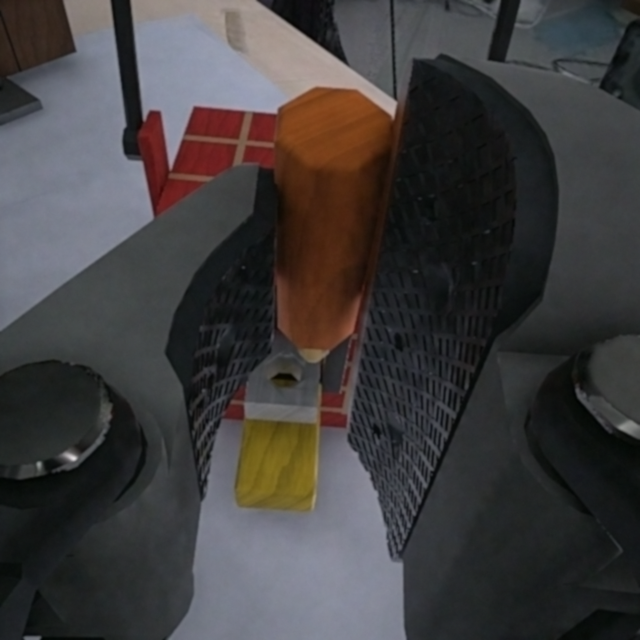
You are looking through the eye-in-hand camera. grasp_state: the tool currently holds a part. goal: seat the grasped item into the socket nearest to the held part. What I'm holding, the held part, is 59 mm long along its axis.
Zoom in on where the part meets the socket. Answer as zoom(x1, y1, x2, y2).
zoom(180, 210, 440, 470)
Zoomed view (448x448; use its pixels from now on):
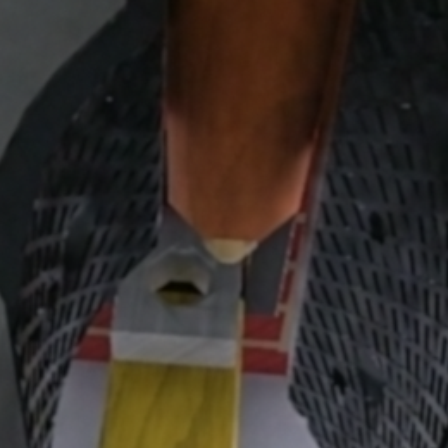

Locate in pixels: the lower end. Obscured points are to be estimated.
(228, 250)

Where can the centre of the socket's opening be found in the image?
(180, 277)

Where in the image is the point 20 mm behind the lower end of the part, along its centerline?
(236, 163)

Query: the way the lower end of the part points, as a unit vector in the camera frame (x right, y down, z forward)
[-0.05, 0.49, 0.87]

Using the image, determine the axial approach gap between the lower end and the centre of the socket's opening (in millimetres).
14.6

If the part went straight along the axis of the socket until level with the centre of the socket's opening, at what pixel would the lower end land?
(221, 317)

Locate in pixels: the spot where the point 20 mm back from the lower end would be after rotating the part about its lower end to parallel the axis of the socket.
(240, 134)

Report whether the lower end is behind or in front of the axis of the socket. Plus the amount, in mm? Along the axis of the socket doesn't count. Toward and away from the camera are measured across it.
5.6 mm in front

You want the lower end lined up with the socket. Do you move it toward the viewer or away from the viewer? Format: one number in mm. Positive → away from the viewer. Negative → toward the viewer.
+5.6

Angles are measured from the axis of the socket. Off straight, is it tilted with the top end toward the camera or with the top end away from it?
Top toward

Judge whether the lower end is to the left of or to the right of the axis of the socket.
right

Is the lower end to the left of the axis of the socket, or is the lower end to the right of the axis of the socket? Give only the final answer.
right
